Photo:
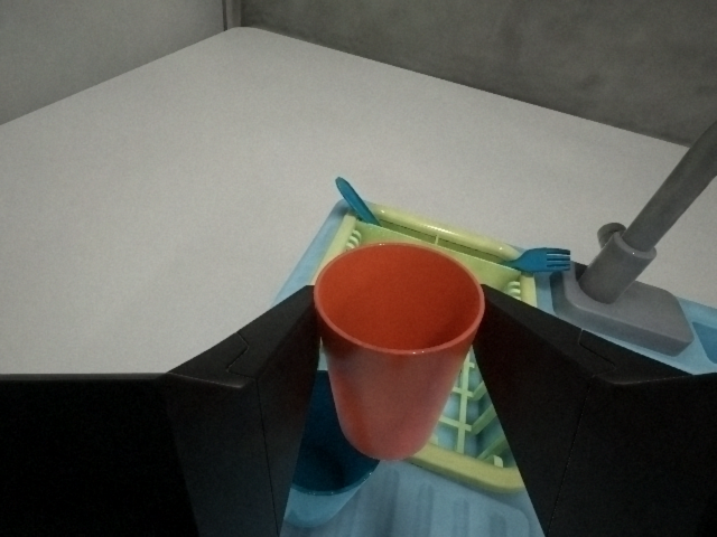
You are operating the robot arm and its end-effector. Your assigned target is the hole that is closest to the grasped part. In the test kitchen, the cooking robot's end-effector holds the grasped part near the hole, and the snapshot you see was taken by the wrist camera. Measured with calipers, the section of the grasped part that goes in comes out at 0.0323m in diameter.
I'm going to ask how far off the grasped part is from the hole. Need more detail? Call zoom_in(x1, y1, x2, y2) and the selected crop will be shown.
zoom_in(130, 107, 560, 537)
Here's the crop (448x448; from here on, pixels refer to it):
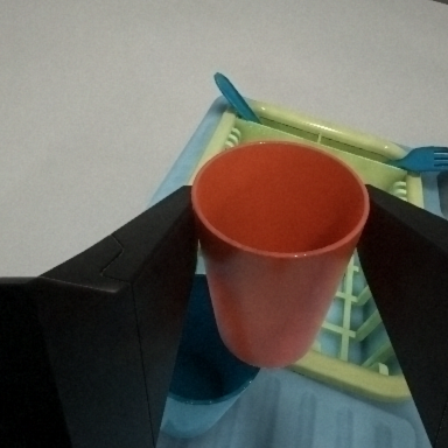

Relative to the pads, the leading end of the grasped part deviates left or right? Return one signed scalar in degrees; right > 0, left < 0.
-1

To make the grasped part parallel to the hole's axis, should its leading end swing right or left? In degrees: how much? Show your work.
Leading end at (267, 320)
50 mm back along its center line: (278, 198)
If it were straight, that would be at (315, 217)
The difference has a component of 40.5 px left
At about 4.36 px/mm, that's 40.5 / 4.36 = 9.3 mm
Its tail end leans asin(9.3 / 50) = 11° that way, so its leading end points right
Final answer: 11 degrees left

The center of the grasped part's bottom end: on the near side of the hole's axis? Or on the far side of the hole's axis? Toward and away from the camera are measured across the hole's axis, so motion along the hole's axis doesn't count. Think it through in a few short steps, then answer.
Leading end at (267, 320), hole at (201, 331)
Gap along the axis ≈ 5.4 mm
Pushed straight in, it lands at (263, 328)
Its miss has a component of 26.5 px to the far side
Scale that way ≈ 3.04 px/mm
Offset = 26.5 / 3.04 = 8.7 mm
Final answer: Far side

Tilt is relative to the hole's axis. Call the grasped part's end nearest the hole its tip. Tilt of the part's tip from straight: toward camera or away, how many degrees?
Toward, 3°

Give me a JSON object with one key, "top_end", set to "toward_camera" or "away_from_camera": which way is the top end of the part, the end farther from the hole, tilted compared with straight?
{"top_end": "away_from_camera"}

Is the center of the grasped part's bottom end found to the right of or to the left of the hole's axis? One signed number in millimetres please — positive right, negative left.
+17.5
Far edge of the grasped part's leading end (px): (279, 281)
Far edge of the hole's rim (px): (223, 281)
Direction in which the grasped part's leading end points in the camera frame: [-0.01, 0.79, 0.61]
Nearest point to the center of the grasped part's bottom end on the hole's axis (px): (204, 323)
